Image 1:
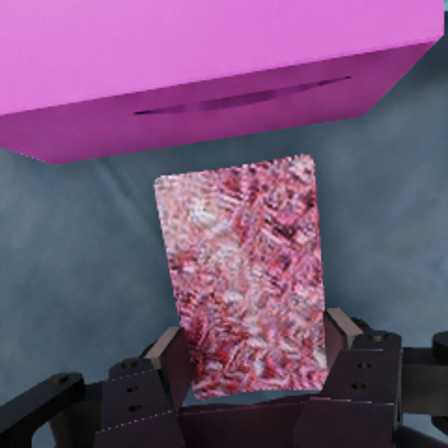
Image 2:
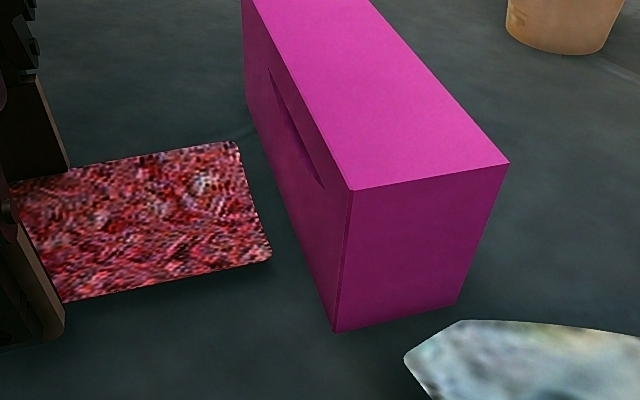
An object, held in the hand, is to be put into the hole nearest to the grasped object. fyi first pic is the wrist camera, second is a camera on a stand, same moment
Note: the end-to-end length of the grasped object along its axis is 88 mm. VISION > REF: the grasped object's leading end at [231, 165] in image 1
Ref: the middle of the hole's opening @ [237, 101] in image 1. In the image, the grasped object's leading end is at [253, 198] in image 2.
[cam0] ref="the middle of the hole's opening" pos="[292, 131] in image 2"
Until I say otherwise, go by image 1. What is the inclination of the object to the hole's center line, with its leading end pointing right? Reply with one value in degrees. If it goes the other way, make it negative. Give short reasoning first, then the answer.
Leading end at [231, 165]
50 mm back along its center line: [249, 304]
If it were straight, that would be at [248, 305]
The difference has a component of 1.2 px right
At about 2.59 px/mm, that's 1.2 / 2.59 = 0.5 mm
Its rear end leans asin(0.5 / 50) = 1° that way, so its leading end points left
=> -1

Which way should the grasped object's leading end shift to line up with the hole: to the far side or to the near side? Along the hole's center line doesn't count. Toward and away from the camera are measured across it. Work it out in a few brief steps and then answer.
Image 1: leading end at [231, 165], hole at [237, 101]
Image 2: leading end at [253, 198], hole at [292, 131]
Let g be the gap along the axis, d the offset away from image 1's camera, and s the offset to the right in image 1
s ≈ -4.1 mm
In image 1 it looks 18.6 mm out along the axis: 0.96 g + 0.29 d + 0.01 s = 18.6
In image 2 it looks 19.1 mm across the axis (down is positive): 0.78 d + 0.62 s = 19.1
Solving: g = 11.0 mm, d = 27.7 mm
=> near side

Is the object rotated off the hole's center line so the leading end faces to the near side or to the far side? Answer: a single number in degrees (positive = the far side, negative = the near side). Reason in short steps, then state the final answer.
If it were straight, the object would be seen about 81° from end-on
It's seen about 82° from end-on
Its rear end leans 82 - 81 = 1° to the far side, so its leading end points to the near side
=> -1
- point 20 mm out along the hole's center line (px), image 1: [246, 181]
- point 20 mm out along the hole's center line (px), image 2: [220, 142]
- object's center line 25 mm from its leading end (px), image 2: [173, 214]
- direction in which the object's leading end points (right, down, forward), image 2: [0.95, -0.19, 0.25]
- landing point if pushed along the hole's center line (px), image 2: [287, 193]
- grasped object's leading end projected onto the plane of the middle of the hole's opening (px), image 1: [227, 131]
